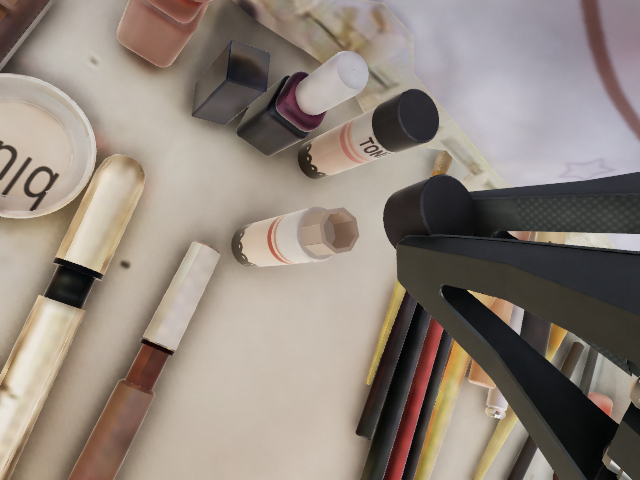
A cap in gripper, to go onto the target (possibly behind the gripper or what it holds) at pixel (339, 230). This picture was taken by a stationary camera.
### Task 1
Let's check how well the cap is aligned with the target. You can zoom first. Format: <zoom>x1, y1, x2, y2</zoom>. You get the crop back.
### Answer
<zoom>250, 120, 470, 340</zoom>
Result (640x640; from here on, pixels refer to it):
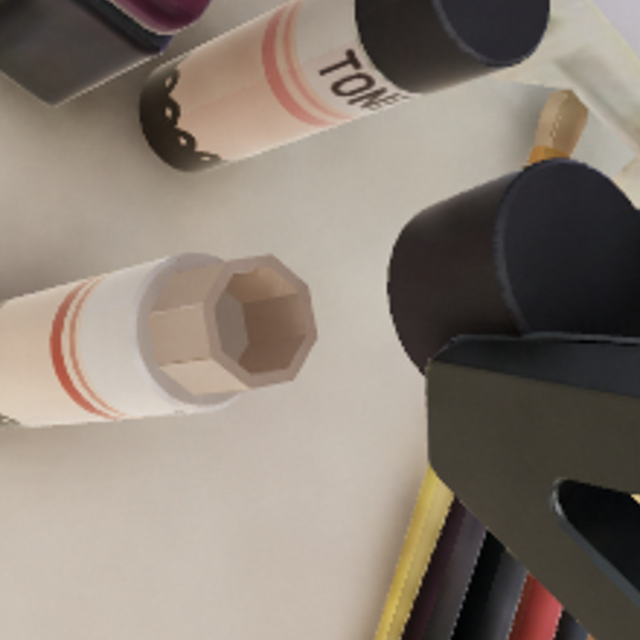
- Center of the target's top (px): [261, 321]
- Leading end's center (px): [464, 302]
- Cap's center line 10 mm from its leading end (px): [536, 279]
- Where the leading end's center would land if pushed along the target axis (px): [302, 328]
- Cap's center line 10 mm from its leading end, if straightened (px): [537, 290]

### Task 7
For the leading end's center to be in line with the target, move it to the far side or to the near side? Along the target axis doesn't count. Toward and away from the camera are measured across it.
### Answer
Near side

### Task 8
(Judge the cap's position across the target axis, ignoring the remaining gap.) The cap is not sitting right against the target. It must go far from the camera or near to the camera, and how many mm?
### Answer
Near to the camera, by 5.3 mm.

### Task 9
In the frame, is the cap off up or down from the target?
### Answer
down

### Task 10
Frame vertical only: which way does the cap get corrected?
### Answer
Toward the top

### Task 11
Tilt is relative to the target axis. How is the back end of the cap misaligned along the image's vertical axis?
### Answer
Tilted up

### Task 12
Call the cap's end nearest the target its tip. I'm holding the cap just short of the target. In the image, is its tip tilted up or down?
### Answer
Down
